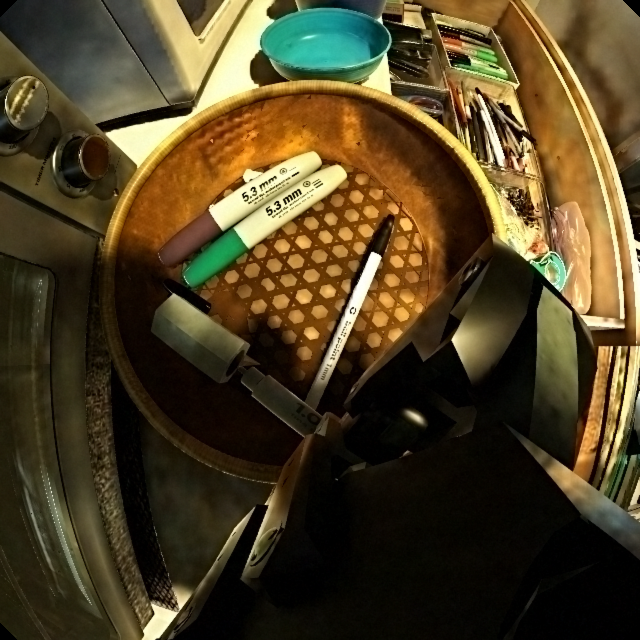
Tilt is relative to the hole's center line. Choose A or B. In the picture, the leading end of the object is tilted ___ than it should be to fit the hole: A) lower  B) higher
B
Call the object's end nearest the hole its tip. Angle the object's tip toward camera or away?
toward
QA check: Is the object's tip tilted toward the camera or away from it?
The tip is tilted 8° away from the camera.
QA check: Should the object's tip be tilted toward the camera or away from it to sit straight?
The tip should be tilted 8° toward the camera.
